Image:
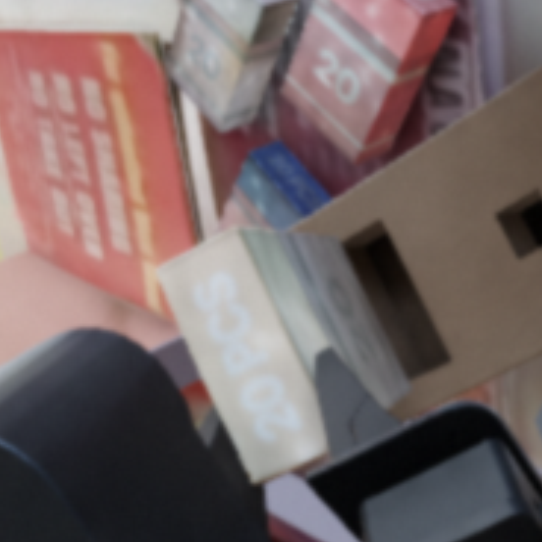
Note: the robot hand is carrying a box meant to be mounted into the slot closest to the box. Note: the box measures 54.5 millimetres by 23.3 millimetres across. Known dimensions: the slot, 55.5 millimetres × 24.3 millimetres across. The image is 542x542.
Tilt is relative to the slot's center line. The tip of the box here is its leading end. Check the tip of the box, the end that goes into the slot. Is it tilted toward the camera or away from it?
Away from it
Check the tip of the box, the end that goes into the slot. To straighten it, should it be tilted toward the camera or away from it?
Toward the camera
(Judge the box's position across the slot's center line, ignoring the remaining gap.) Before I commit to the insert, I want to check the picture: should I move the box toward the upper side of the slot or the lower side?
Move it toward the upper side in the picture.
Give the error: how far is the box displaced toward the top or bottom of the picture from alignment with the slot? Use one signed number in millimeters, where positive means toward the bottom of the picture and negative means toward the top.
+3.7 mm
